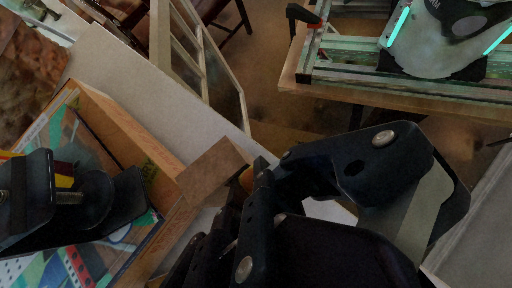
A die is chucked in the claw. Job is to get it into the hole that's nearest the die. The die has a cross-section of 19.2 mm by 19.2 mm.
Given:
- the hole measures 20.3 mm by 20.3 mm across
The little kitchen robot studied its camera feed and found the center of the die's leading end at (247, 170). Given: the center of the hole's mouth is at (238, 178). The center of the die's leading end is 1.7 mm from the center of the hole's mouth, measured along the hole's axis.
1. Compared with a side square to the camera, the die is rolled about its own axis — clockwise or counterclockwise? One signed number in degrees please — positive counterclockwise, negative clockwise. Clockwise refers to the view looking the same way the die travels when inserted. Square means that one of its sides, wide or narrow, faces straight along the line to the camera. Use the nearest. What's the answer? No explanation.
+8
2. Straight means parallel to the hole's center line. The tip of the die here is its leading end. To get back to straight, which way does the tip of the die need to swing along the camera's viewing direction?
Away from the camera
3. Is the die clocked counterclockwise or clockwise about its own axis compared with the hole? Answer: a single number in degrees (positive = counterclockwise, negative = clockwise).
-1
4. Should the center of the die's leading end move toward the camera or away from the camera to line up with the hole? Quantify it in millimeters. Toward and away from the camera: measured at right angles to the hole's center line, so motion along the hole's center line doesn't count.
Unclear from this view: somewhere between 2 mm toward and 10 mm away. I'd look again from closer, or from another side.
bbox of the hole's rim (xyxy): [223, 168, 251, 187]
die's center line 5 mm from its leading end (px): (251, 175)
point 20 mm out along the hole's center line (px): (252, 199)
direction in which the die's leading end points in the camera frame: [-0.62, -0.74, 0.26]
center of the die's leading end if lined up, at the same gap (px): (239, 180)
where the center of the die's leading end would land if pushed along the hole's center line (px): (246, 169)
